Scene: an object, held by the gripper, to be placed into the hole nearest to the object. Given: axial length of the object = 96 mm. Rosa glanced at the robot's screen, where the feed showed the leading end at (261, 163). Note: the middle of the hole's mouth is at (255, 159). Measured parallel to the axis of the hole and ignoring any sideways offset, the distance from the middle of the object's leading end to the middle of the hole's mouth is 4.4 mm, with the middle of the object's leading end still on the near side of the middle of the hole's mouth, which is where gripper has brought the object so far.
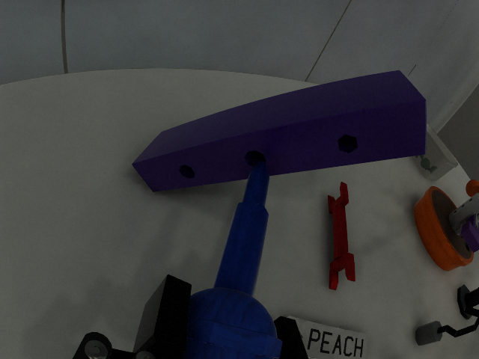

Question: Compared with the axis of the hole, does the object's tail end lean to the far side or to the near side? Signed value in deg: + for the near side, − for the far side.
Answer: -1
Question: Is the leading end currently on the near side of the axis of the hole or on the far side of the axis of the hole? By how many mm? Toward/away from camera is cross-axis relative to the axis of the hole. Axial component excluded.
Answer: 2.6 mm to the near side
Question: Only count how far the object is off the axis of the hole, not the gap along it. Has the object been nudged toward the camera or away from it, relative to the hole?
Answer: Toward it
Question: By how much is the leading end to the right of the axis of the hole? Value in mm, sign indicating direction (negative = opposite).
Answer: 3.8
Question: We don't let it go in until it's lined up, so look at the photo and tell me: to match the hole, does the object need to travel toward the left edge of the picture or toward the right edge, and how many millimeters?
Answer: Toward the left edge, 3.8 mm
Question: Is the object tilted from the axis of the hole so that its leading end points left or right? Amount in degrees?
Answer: 5° left
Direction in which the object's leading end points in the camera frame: [0.21, -0.71, 0.67]
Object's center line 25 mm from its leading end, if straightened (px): (248, 201)
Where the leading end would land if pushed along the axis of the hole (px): (263, 158)
